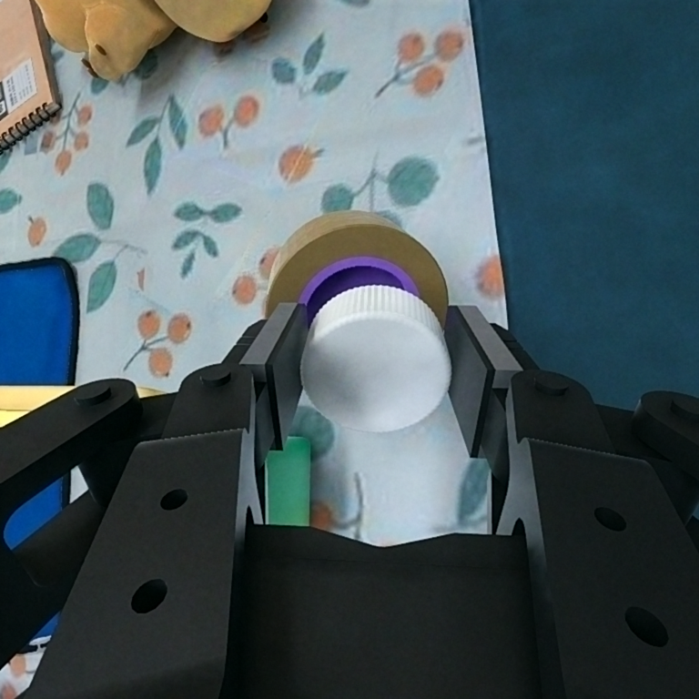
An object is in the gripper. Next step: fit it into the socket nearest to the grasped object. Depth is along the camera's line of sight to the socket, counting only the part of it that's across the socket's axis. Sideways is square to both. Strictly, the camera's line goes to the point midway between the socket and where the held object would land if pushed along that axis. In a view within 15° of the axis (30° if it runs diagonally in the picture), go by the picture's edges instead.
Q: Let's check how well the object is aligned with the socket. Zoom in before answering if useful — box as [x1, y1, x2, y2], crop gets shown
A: [220, 170, 490, 440]
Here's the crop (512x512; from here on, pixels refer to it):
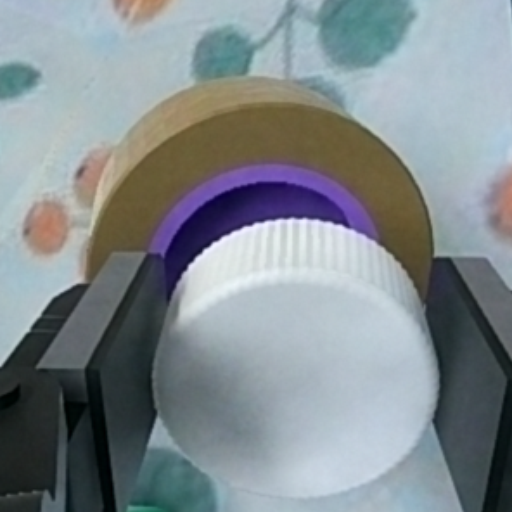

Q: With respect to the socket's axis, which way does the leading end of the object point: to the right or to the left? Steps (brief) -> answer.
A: Leading end at (293, 337)
10 mm back along its center line: (293, 373)
If it were straight, that would be at (307, 370)
The difference has a component of 14.0 px to the left
At about 6.79 px/mm, that's 14.0 / 6.79 = 2.1 mm
Its back end leans asin(2.1 / 10) = 12° that way, so its leading end points to the right
So: Right

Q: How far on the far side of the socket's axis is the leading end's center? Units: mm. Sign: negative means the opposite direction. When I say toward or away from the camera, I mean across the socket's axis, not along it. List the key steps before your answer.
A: Leading end at (293, 337), socket at (265, 284)
Gap along the axis ≈ 27.9 mm
Pushed straight in, it lands at (264, 267)
Its miss has a component of 16.2 px nearer to the camera
Scale that way ≈ 4.6 px/mm
Offset = 16.2 / 4.6 = 3.5 mm
So: -3.5

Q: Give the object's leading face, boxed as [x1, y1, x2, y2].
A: [166, 218, 424, 435]

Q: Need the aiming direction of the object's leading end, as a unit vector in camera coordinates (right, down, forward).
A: [0.06, -0.54, 0.84]

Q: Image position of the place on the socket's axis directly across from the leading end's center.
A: (293, 357)

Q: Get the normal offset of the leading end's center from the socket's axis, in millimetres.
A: 3.7 mm

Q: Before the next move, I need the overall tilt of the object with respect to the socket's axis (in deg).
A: 12 deg
